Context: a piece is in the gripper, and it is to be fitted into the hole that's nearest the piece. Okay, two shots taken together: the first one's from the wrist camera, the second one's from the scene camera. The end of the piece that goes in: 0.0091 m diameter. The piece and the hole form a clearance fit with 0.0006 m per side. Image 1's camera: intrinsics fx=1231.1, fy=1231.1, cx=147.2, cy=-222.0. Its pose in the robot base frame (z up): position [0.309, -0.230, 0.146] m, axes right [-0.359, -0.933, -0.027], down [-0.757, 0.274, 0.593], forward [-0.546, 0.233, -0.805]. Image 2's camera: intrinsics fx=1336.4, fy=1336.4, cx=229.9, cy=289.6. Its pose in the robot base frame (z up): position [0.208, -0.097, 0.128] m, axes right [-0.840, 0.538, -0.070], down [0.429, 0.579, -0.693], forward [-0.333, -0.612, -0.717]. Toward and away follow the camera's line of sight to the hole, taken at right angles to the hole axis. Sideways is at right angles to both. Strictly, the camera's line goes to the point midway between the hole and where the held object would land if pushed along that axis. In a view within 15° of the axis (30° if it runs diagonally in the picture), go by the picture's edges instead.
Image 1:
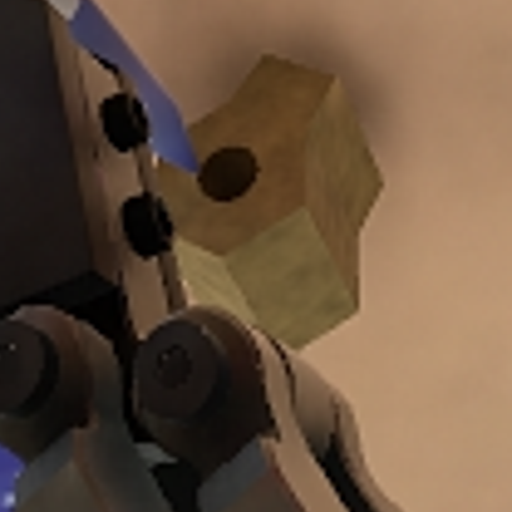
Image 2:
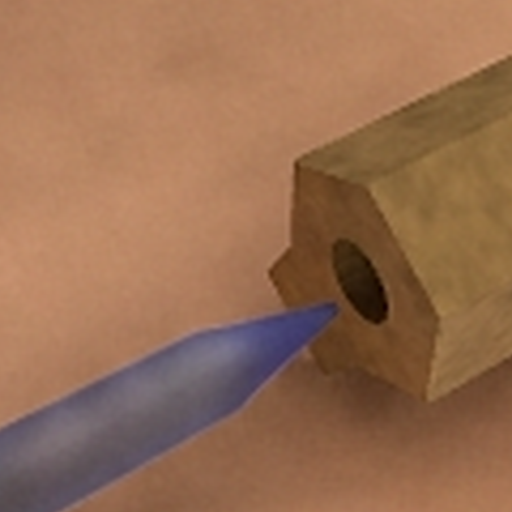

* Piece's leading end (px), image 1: (195, 169)
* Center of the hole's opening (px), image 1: (228, 173)
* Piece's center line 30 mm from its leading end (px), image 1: (108, 71)
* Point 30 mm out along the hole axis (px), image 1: (162, 55)
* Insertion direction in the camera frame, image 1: [0.36, 0.76, 0.55]
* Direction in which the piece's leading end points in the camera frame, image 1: [0.44, 0.66, 0.61]
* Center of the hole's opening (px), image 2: (358, 281)
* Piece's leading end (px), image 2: (334, 308)
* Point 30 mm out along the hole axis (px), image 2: (119, 408)
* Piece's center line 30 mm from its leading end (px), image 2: (93, 437)
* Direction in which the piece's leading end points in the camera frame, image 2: [0.79, -0.40, 0.46]
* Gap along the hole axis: 6 mm
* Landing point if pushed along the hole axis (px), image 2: (378, 284)
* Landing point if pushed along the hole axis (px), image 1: (207, 190)
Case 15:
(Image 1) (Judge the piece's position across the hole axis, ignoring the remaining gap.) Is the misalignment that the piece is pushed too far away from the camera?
No
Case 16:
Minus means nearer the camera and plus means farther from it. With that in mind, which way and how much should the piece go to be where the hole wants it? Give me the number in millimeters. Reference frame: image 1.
+1 mm
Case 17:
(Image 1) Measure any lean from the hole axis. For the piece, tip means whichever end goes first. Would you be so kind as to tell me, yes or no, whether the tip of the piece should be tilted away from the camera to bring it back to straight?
No
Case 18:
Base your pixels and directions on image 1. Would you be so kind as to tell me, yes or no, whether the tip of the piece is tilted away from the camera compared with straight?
Yes
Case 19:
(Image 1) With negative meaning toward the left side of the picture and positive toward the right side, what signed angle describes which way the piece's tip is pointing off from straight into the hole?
+7°
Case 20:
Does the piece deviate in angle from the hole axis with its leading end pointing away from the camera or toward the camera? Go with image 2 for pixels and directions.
Away
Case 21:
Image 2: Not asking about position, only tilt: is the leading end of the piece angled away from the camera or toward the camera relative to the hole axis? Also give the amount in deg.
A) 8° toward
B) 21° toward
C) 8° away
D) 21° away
C
